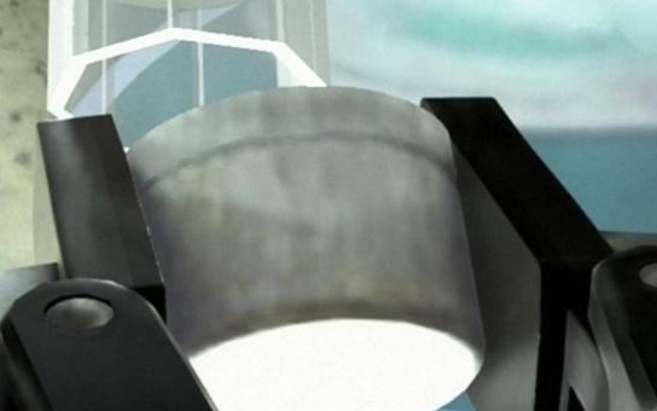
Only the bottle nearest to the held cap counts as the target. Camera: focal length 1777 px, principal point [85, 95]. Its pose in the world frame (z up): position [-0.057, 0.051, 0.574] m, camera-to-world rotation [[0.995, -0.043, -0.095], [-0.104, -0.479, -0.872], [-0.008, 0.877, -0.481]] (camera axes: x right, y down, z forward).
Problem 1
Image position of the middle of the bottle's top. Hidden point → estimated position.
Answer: [188, 101]
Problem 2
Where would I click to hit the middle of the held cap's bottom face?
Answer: [279, 167]
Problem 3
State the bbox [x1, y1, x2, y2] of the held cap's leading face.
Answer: [110, 83, 450, 238]
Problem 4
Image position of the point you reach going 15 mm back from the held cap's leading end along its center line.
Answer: [301, 316]
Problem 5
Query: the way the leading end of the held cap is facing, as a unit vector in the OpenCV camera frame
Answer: [-0.08, -0.87, 0.49]
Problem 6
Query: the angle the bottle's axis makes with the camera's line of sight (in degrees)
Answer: 61.5
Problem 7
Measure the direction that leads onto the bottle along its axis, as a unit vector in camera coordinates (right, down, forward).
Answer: [0.01, -0.88, 0.48]
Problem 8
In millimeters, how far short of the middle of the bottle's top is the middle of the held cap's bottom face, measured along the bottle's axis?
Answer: 5.6 mm
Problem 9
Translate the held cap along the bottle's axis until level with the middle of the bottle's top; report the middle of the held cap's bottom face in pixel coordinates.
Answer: [277, 114]
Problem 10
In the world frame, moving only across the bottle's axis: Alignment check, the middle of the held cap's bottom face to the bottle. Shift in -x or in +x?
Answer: -x
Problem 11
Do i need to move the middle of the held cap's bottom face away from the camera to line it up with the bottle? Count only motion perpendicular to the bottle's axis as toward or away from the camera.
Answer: no
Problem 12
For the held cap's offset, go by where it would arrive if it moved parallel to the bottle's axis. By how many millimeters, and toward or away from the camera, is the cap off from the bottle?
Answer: 3.1 mm away from the camera.
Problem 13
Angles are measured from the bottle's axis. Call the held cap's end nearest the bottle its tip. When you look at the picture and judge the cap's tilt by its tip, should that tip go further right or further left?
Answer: The tip should go further right.
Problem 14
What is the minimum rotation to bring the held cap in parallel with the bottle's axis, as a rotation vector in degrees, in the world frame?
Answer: [0, -5, 0]
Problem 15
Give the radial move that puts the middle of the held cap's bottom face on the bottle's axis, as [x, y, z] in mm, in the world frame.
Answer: [-8.3, 3.2, 0.0]
